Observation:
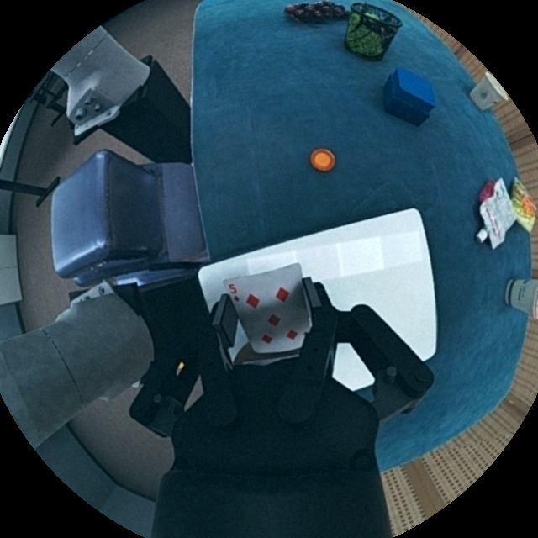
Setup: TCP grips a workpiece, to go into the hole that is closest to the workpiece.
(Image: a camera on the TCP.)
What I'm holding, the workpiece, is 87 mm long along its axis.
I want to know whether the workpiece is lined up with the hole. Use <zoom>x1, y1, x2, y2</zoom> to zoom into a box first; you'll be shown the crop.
<zoom>220, 240, 380, 400</zoom>
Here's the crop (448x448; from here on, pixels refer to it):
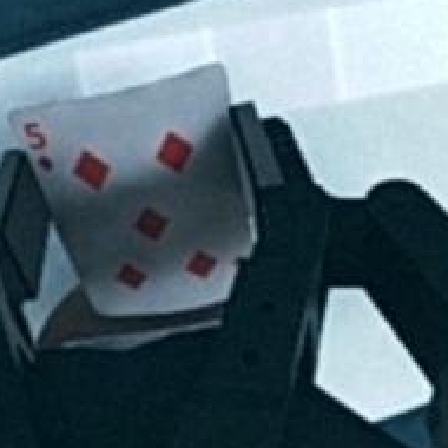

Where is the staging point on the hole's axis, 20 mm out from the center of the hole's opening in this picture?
[148, 303]

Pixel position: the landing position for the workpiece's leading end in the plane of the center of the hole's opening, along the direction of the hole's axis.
[182, 321]

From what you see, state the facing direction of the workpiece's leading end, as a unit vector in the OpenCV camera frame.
[0.22, 0.84, 0.49]

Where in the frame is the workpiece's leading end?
[178, 307]

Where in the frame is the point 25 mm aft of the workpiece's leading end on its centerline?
[163, 260]

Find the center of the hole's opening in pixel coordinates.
[161, 340]

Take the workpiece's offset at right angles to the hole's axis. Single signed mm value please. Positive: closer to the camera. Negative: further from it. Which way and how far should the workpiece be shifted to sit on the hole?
6

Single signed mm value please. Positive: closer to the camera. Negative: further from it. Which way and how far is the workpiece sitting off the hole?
-6

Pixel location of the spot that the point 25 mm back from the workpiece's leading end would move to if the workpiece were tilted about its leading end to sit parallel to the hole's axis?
[163, 256]

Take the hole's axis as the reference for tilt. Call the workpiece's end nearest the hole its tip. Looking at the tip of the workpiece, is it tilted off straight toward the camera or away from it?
Away

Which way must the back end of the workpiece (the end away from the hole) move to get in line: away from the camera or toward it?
Away from the camera
